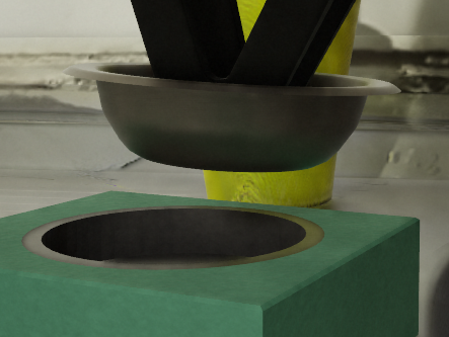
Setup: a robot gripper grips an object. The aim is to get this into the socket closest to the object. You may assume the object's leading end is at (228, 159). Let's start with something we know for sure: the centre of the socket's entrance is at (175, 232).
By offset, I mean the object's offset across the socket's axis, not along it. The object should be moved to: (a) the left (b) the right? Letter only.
a
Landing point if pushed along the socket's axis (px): (229, 230)
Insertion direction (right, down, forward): [0.00, 1.00, 0.09]

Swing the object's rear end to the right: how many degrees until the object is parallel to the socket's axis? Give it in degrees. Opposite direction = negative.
-3

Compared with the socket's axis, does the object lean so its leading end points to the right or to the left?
Left
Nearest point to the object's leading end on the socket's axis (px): (174, 160)
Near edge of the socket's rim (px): (171, 264)

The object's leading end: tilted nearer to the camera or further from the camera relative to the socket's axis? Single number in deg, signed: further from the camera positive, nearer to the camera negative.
1
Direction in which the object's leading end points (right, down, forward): [-0.06, 0.99, 0.10]
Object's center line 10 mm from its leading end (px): (231, 112)
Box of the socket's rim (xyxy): [41, 208, 306, 264]
